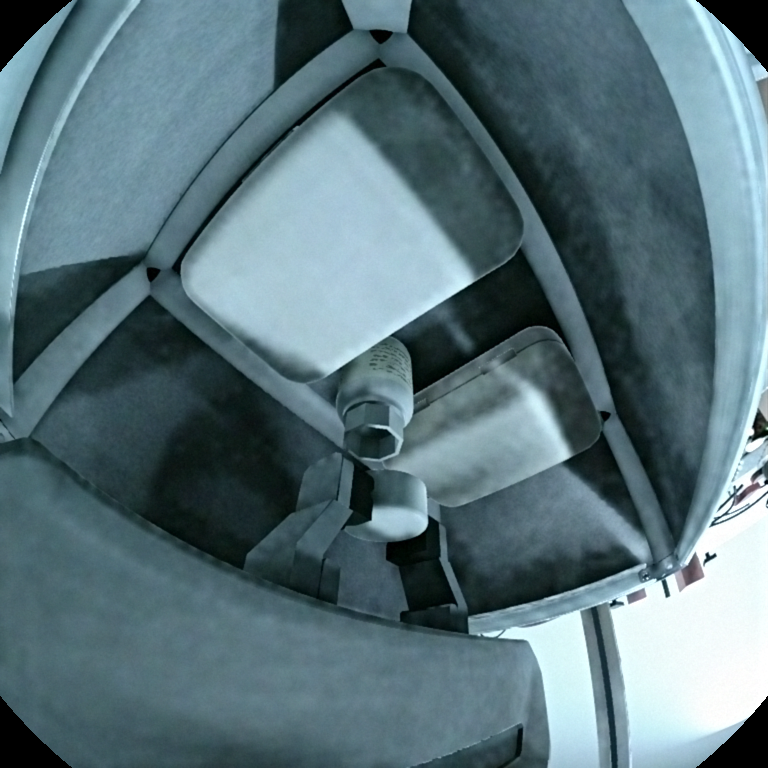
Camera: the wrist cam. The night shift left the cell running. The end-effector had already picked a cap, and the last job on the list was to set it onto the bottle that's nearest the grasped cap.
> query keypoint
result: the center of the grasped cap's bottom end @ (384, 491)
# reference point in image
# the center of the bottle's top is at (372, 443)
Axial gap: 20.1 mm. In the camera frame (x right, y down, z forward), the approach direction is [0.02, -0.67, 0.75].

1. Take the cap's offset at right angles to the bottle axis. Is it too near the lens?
No
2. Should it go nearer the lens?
Yes
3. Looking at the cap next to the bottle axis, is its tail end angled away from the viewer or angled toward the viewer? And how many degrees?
0°
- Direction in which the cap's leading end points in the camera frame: [0.02, -0.67, 0.74]
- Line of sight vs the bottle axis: 52°
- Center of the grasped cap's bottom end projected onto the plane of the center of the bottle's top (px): (385, 447)
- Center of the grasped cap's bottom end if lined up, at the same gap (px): (369, 488)
